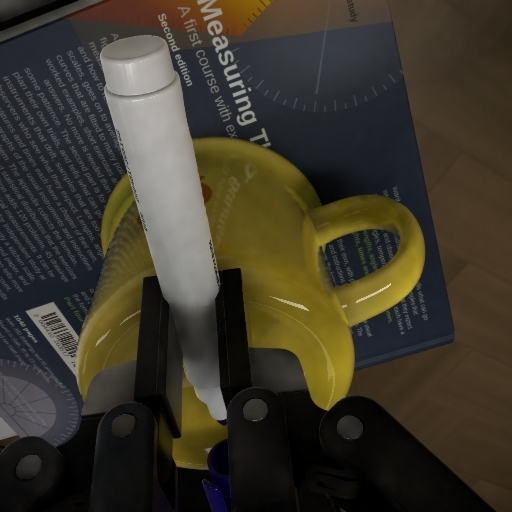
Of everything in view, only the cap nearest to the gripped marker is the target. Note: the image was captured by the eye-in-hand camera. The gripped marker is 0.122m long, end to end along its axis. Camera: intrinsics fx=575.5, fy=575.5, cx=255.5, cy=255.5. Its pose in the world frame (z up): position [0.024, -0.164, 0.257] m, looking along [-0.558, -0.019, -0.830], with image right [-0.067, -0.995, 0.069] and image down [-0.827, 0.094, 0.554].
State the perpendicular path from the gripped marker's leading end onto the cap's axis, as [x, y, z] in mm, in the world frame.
[0.2, -0.7, 7.0]
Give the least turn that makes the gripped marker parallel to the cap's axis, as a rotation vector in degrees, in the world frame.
[0, 7, 1]
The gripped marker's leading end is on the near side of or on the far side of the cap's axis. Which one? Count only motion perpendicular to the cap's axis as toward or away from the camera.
far side
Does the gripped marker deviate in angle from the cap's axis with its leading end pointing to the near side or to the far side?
far side
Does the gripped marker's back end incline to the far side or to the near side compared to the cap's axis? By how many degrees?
near side, 7.5 deg
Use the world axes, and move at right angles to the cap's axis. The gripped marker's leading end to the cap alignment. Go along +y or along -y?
-y
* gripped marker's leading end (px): [224, 424]
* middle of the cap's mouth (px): [231, 457]
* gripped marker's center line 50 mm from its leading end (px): [198, 316]
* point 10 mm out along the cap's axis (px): [226, 436]
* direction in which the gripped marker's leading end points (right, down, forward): [0.10, 0.76, 0.64]
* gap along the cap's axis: 7.6 mm
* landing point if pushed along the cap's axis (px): [228, 439]
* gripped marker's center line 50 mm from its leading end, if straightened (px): [194, 300]
